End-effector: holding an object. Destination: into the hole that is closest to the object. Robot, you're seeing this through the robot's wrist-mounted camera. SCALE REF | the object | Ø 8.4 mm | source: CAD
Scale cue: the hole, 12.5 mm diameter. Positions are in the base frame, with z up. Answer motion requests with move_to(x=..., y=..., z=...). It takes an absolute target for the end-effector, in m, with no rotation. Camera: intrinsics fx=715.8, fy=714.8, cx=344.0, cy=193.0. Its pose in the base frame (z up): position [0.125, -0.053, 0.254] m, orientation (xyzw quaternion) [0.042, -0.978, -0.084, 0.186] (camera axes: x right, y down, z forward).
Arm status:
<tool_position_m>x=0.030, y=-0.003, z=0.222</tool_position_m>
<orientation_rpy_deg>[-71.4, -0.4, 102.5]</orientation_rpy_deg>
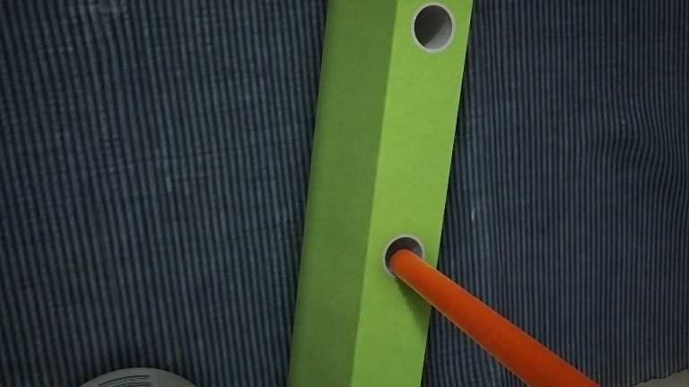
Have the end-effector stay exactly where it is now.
move_to(x=0.030, y=-0.003, z=0.222)
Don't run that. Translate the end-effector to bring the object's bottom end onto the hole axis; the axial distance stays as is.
move_to(x=0.029, y=-0.004, z=0.222)
